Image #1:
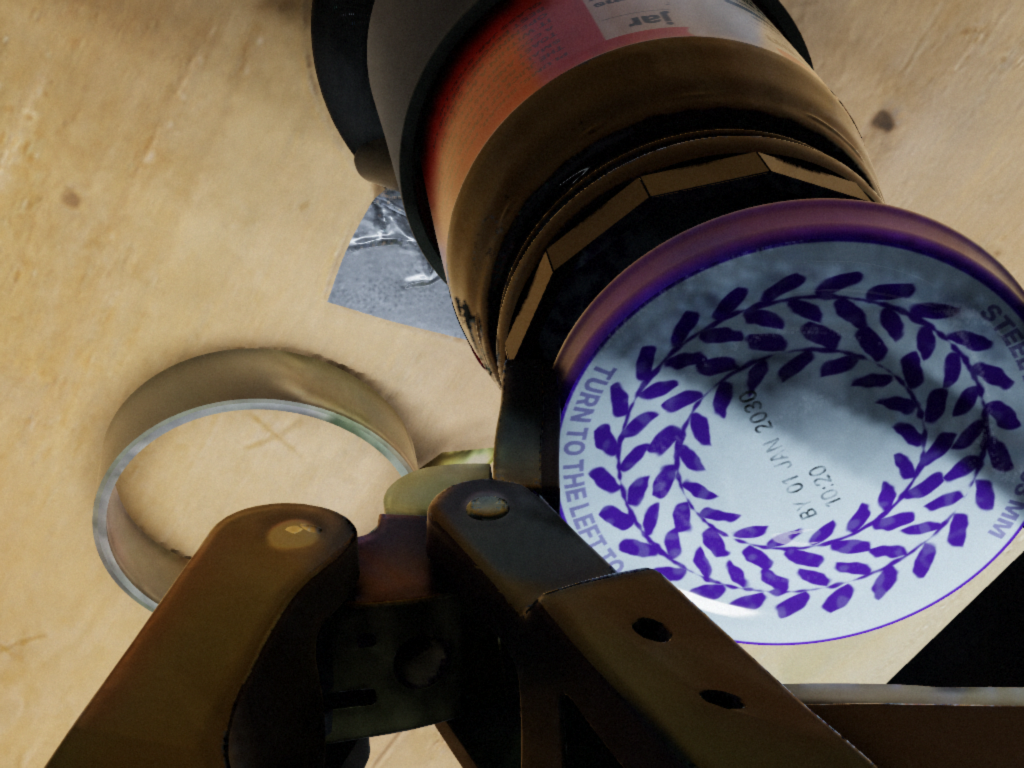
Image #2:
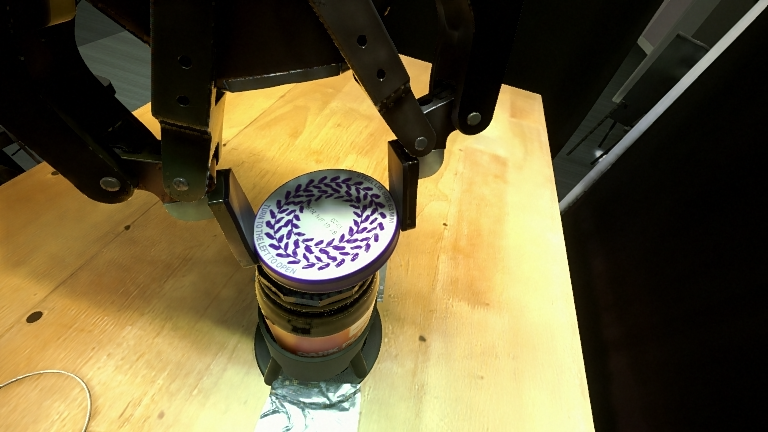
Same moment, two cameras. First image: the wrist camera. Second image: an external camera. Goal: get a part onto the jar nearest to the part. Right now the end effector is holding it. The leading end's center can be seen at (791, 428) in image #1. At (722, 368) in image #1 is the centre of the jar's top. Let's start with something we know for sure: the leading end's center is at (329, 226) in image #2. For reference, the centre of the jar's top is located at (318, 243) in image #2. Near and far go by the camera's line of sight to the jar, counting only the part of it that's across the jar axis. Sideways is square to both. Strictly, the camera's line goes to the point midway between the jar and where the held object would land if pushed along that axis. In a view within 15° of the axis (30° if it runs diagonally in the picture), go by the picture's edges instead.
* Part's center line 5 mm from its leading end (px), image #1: (798, 450)
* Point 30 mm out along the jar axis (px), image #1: (793, 508)
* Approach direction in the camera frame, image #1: [-0.15, -0.58, 0.80]
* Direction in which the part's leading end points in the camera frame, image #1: [0.01, -0.54, 0.84]
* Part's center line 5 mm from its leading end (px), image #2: (327, 219)
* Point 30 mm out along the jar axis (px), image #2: (316, 203)
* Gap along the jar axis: 13.9 mm
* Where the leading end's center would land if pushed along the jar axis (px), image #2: (329, 242)
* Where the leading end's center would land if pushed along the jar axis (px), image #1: (759, 368)
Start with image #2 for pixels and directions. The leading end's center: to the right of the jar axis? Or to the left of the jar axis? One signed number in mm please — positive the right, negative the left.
5.4
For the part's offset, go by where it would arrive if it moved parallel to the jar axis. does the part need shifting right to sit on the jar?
no
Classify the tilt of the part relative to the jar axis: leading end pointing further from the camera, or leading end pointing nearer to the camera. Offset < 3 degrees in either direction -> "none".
none
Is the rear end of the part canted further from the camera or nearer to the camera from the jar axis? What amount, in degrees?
2 degrees further
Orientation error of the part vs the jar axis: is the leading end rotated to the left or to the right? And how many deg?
9 degrees right
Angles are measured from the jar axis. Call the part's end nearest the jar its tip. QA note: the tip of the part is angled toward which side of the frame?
Right
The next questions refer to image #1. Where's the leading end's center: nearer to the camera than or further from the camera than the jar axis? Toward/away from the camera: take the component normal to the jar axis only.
Further
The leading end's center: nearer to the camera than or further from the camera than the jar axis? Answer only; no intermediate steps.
Further
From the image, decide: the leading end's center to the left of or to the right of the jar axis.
Right
